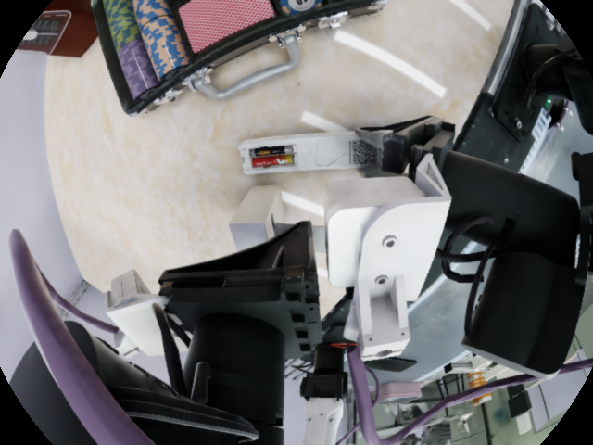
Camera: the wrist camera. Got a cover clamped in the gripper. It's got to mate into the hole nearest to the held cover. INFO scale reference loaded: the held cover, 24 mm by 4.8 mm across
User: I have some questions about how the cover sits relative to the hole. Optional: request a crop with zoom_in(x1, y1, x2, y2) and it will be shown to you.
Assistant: zoom_in(230, 180, 330, 280)
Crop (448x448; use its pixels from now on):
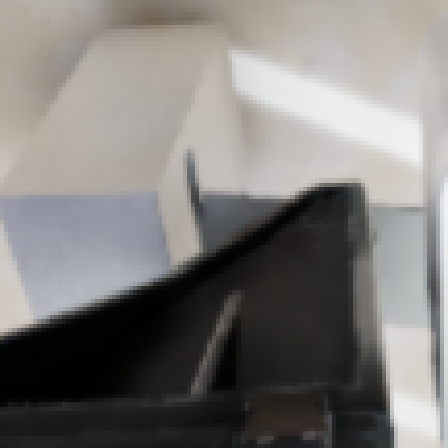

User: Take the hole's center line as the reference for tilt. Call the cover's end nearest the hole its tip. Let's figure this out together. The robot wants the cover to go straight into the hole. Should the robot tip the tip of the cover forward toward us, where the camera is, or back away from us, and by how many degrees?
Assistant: Forward toward us, 11.4 degrees.

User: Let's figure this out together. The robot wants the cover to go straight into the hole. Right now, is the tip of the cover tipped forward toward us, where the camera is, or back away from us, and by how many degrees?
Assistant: Back away from us, 11.4 degrees.

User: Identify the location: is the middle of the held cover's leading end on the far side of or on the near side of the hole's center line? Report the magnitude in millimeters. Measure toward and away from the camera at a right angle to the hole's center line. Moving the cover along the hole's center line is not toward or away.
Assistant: Hard to tell from this view: probably between 18.0 mm to the near side and 2.0 mm to the near side. I'd look again from closer, or from another side.

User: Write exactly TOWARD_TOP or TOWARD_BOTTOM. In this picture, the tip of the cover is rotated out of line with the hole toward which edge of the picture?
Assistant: TOWARD_TOP

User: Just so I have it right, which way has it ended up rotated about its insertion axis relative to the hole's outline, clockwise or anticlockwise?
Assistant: Clockwise

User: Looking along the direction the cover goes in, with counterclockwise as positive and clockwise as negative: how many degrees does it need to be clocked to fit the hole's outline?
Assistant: 21.4°
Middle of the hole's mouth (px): [196, 203]
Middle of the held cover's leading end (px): [206, 244]
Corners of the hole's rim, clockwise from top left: [190, 142], [209, 241], [202, 261], [183, 161]
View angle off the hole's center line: 75.7 degrees
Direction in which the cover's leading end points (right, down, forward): [-0.94, -0.07, 0.34]
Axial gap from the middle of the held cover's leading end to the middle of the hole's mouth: 6.0 mm
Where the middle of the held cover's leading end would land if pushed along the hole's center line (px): [178, 245]
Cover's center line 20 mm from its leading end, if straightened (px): [300, 243]
